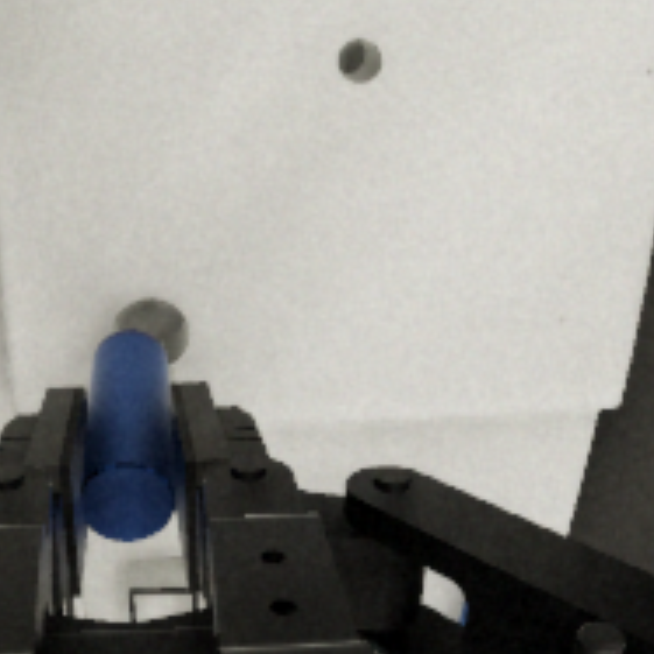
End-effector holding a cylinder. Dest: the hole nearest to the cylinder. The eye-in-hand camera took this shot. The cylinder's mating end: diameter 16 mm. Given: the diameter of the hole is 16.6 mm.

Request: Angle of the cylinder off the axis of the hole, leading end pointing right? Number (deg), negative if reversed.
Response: 0

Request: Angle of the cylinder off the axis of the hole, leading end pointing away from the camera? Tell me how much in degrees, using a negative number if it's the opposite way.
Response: -1
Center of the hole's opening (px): (150, 334)
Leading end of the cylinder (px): (130, 363)
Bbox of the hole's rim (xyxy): [111, 299, 188, 369]
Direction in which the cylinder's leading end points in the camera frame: [-0.02, -0.44, 0.90]
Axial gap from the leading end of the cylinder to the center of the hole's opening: 8 mm
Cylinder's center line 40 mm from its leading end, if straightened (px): (126, 466)
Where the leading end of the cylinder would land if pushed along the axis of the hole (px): (130, 346)
